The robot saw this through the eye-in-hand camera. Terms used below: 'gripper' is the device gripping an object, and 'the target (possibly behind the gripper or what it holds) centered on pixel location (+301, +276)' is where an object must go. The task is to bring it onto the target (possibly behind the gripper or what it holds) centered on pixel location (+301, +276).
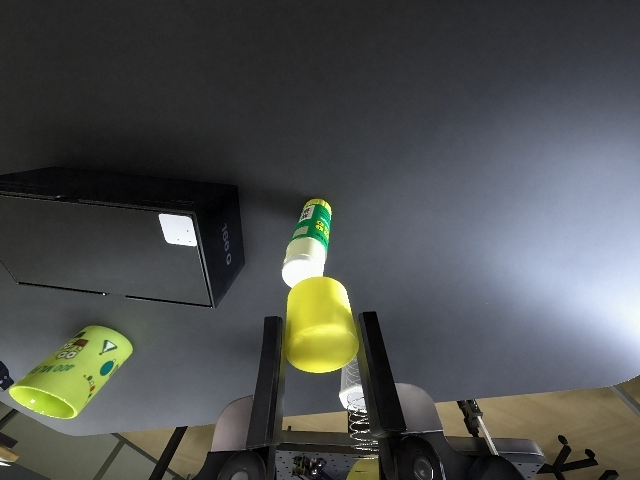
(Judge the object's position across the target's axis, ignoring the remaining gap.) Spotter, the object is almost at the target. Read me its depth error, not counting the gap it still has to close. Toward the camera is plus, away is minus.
+6.3 mm
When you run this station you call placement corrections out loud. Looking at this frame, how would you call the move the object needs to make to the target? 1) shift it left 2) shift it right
1
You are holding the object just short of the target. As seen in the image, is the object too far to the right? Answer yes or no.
Yes
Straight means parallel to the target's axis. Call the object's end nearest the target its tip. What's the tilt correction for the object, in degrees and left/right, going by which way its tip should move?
9° right
